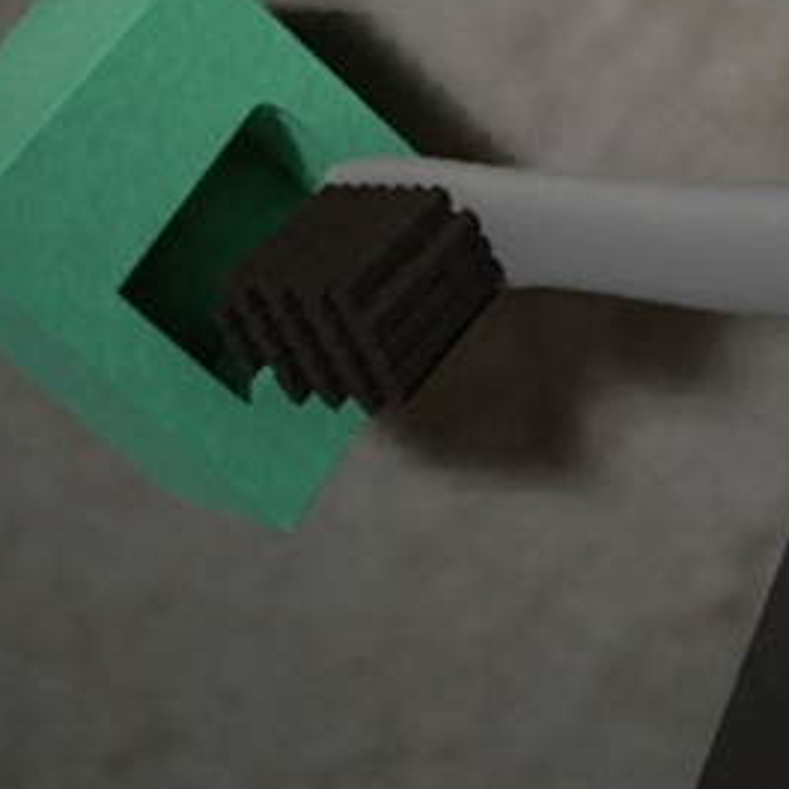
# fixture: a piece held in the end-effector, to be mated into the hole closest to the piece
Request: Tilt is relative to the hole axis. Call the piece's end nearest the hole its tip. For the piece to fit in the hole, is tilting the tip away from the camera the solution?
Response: Yes
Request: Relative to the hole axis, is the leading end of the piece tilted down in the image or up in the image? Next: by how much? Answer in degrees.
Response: up, 1°
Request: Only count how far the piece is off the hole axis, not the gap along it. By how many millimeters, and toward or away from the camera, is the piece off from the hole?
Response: 2 mm toward the camera.
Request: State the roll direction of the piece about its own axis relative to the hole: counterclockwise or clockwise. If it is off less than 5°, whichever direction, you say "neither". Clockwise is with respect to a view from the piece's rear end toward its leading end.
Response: clockwise
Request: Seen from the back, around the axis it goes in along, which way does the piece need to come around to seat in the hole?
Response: Counterclockwise
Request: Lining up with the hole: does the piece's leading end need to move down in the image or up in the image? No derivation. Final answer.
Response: up
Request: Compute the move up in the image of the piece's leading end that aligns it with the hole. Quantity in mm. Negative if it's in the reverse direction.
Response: 2
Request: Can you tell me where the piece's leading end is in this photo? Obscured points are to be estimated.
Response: (285, 272)
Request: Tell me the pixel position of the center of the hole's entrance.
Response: (261, 246)
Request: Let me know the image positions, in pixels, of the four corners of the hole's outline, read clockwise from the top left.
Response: (268, 88), (397, 209), (253, 412), (108, 287)
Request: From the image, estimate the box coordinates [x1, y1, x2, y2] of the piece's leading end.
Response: [198, 181, 361, 367]
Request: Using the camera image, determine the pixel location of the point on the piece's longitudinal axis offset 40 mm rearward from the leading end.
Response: (642, 296)
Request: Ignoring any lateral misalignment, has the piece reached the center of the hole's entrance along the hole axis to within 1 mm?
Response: no
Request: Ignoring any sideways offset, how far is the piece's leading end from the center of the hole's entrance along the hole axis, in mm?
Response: 10 mm
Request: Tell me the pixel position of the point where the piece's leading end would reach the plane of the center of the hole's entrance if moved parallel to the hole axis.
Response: (235, 270)
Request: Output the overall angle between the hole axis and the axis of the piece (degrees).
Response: 14°
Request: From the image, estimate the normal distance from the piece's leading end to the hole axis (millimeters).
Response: 3 mm
